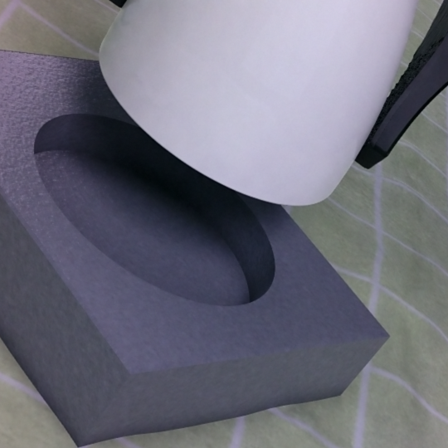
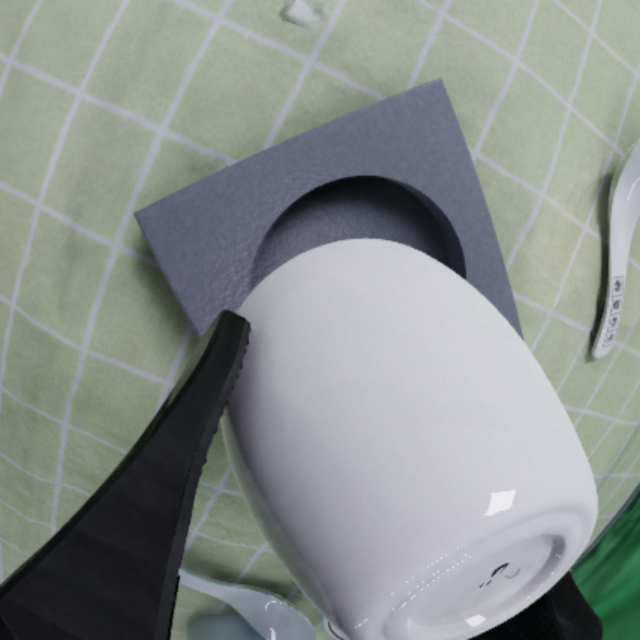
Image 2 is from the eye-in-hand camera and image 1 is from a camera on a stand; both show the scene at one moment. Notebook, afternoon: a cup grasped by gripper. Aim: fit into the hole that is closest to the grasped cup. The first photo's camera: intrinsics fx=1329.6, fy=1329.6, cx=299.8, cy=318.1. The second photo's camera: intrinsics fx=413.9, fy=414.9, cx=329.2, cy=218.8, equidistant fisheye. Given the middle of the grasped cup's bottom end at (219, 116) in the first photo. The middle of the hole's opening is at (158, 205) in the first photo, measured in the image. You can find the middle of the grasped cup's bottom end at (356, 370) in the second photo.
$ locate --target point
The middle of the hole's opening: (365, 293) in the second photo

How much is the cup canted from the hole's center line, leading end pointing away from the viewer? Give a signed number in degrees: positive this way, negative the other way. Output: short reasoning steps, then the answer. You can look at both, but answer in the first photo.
If it were straight, the cup would be seen about 66° from end-on
It's seen about 65° from end-on
Its rear end leans 66 - 65 = 1° toward the viewer, so its leading end points away from the viewer
Final answer: 1
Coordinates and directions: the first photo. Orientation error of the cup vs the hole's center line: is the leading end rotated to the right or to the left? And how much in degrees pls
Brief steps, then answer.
Leading end at (219, 116)
30 mm back along its center line: (273, 31)
If it were straight, that would be at (276, 32)
The difference has a component of 3.1 px to the left
At about 3.71 px/mm, that's 3.1 / 3.71 = 0.8 mm
Its rear end leans asin(0.8 / 30) = 2° that way, so its leading end points to the right
Final answer: 2° right
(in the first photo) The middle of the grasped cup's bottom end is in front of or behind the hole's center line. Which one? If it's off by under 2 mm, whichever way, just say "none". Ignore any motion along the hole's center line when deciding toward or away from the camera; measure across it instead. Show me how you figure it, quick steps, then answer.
The first photo: leading end at (219, 116), hole at (158, 205)
The second photo: leading end at (356, 370), hole at (365, 293)
Let g be the gap along the axis, d the offset away from the first photo's camera, and s the offset to the right in the first photo
s ≈ 0.1 mm
In the first photo it looks 30.6 mm out along the axis: 0.88 g + 0.47 d = 30.6
In the second photo it looks -16.1 mm across the axis (right is positive): -0.94 d - 0.34 s = -16.1
Solving: g = 25.6 mm, d = 17.1 mm
Final answer: behind
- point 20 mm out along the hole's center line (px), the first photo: (194, 152)
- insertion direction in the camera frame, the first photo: [-0.54, 0.69, 0.48]
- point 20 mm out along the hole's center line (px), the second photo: (383, 314)
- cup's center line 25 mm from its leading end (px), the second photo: (385, 419)
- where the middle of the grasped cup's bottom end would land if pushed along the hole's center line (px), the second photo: (338, 334)
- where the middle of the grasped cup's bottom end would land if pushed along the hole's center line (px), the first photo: (174, 183)
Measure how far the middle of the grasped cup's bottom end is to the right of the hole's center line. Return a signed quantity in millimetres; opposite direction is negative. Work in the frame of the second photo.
-9.2
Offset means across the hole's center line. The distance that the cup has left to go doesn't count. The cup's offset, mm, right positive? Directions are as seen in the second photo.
-9.2 mm
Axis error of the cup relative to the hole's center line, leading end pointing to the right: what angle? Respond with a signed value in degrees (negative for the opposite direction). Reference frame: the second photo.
-2
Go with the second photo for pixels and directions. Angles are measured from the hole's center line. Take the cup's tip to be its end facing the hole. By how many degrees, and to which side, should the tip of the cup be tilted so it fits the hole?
2° to the right
